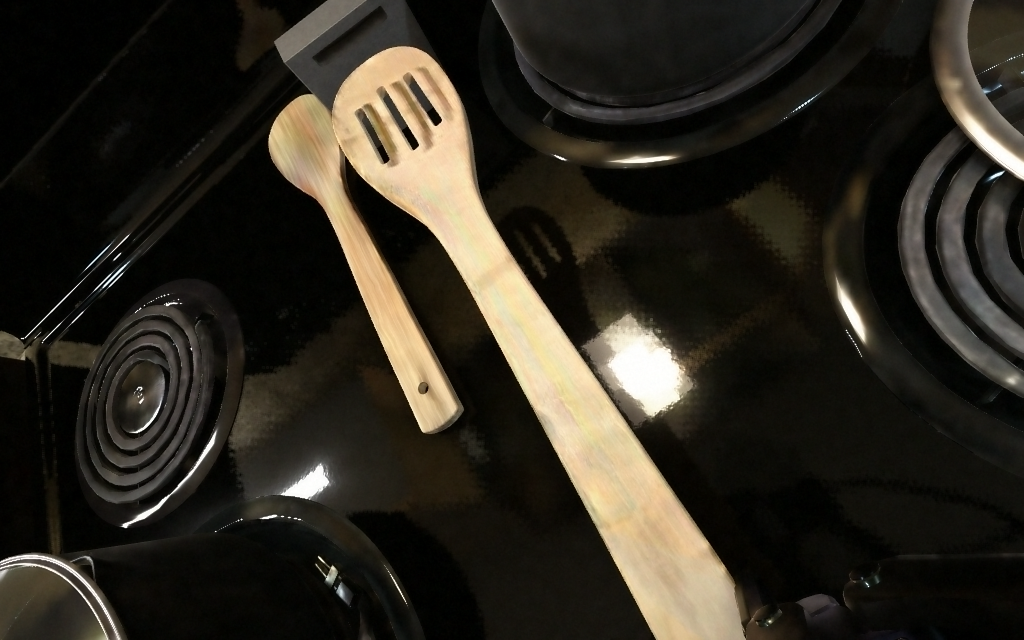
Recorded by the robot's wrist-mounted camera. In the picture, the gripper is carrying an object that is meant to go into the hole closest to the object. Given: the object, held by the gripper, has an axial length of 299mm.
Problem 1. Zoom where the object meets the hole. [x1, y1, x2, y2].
[210, 0, 580, 370]
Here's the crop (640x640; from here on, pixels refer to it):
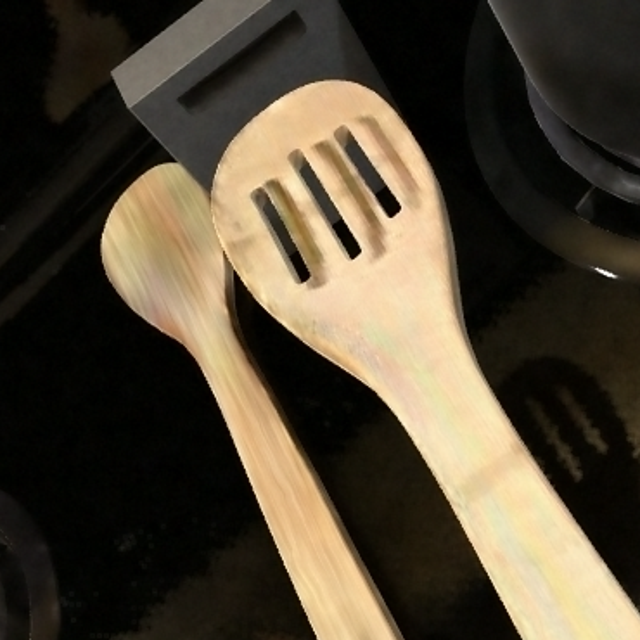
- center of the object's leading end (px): [271, 113]
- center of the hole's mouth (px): [244, 67]
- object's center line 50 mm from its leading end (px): [335, 219]
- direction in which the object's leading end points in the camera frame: [-0.45, -0.77, 0.45]
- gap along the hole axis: 44 mm
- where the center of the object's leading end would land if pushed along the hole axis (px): [224, 34]
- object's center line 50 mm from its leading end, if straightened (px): [336, 220]
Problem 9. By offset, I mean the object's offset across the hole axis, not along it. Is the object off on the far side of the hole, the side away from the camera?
No
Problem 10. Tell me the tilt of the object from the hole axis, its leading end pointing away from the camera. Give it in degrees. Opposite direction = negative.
+1
